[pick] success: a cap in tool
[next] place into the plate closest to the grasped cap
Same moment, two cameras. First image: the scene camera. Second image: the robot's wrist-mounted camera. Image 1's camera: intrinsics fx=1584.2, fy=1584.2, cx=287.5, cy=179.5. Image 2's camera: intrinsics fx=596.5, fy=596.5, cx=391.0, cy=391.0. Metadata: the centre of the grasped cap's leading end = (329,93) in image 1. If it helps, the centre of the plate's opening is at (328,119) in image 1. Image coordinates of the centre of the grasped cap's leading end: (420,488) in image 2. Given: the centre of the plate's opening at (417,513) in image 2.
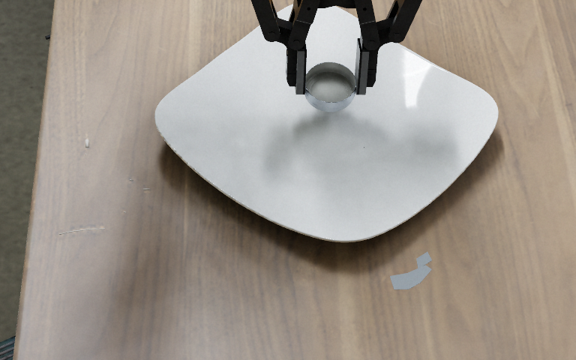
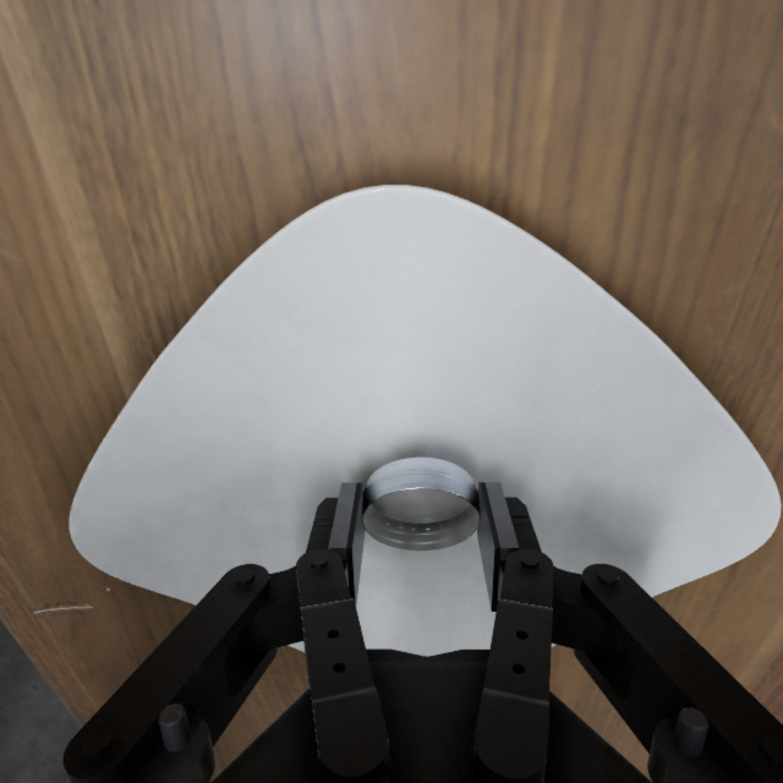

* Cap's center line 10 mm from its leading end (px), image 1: (330,84)
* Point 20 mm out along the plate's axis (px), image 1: (330,99)
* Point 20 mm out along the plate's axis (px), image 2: (417,557)
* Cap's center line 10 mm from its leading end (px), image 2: (420,513)
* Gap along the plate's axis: 7 mm
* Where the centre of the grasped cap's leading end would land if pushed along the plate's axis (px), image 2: (420,473)
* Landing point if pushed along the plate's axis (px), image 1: (328,100)
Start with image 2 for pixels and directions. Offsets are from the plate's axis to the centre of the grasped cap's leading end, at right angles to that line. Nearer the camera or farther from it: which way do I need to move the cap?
Farther from it.
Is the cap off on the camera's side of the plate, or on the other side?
the camera's side
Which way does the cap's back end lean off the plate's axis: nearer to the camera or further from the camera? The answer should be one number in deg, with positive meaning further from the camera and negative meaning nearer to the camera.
+9
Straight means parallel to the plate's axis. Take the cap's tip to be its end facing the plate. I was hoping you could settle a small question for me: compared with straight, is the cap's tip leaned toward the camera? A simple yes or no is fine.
Yes
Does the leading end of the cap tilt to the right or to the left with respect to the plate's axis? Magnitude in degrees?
0 deg
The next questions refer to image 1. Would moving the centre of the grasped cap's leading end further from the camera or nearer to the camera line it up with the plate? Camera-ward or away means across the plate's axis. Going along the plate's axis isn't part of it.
Nearer
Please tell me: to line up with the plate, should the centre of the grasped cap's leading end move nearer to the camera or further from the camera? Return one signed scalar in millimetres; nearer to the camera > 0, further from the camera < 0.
+21
